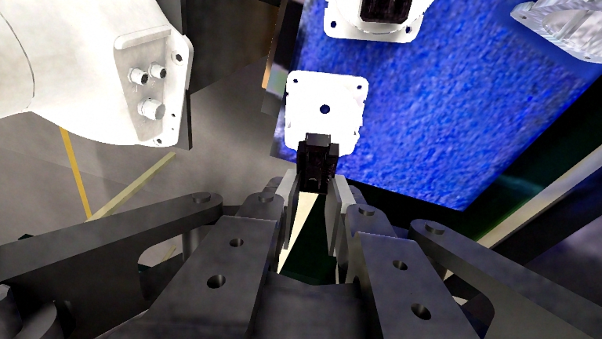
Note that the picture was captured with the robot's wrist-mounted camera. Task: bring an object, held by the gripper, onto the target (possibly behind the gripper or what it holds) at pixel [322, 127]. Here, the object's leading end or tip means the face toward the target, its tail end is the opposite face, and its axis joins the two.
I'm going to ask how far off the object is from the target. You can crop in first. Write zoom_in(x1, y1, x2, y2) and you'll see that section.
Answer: zoom_in(200, 20, 400, 220)
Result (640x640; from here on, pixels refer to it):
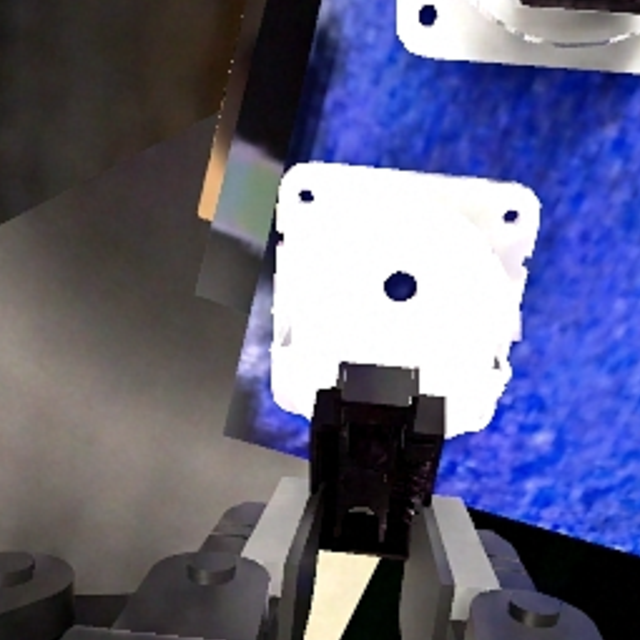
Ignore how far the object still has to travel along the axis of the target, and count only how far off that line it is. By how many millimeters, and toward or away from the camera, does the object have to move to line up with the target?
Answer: 8.6 mm toward the camera.
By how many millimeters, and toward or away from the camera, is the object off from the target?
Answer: 8.6 mm away from the camera.
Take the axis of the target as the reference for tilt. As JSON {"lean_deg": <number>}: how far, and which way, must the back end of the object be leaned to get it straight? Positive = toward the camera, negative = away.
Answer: {"lean_deg": 16}
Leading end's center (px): (374, 451)
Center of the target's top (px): (392, 345)
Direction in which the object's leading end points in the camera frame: [0.12, -0.76, 0.64]
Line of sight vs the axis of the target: 23 degrees
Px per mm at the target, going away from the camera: 5.7
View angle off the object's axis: 47 degrees
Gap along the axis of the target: 20.0 mm
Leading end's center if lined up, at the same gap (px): (390, 400)
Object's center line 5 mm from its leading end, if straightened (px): (373, 469)
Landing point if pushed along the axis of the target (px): (378, 391)
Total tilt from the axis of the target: 16 degrees
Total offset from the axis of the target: 8.8 mm
